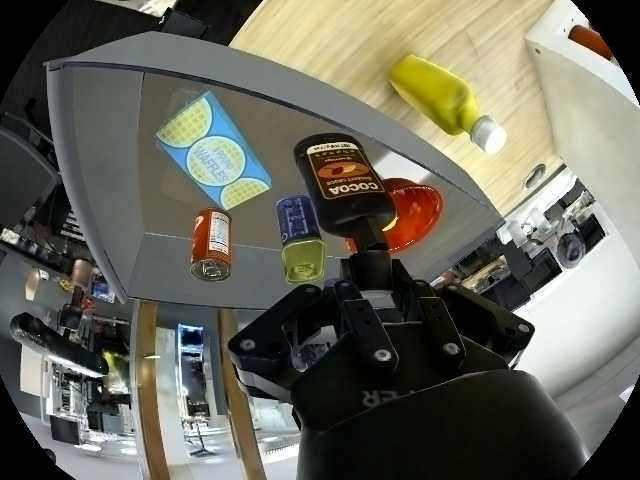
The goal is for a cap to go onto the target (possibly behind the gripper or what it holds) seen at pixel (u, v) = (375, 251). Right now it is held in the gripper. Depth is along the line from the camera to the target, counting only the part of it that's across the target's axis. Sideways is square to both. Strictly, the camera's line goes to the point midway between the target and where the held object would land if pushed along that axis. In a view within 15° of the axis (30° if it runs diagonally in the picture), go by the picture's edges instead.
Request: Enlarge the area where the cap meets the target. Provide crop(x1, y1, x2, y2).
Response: crop(330, 220, 430, 320)
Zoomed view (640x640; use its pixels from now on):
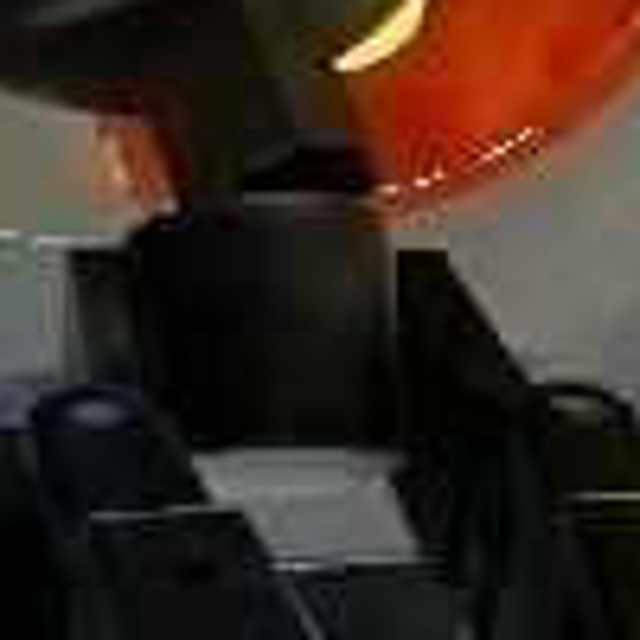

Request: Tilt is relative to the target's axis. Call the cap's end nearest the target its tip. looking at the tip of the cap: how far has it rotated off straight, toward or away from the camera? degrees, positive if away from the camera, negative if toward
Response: -6°

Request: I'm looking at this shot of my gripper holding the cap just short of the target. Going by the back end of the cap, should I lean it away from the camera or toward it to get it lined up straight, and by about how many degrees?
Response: Toward the camera, 6°
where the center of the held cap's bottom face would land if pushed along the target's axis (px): [238, 195]
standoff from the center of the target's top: 6.1 mm
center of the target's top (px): [289, 202]
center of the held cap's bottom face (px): [256, 240]
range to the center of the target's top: 17.9 cm
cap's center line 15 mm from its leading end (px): [262, 371]

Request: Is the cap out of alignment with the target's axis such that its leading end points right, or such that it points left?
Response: right

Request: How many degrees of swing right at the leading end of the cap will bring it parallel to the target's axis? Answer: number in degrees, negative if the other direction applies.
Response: -18

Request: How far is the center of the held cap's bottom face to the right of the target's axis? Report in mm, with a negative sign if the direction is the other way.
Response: -5.1

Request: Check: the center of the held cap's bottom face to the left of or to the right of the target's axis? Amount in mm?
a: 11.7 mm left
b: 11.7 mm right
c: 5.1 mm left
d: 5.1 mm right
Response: c
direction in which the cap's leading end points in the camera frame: [0.03, -0.91, 0.41]
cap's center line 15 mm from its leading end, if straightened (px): [302, 356]

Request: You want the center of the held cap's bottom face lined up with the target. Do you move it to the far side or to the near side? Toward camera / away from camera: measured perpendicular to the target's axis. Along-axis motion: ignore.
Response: far side

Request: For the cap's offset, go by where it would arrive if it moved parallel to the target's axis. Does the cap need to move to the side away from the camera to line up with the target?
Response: Yes
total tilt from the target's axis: 19°
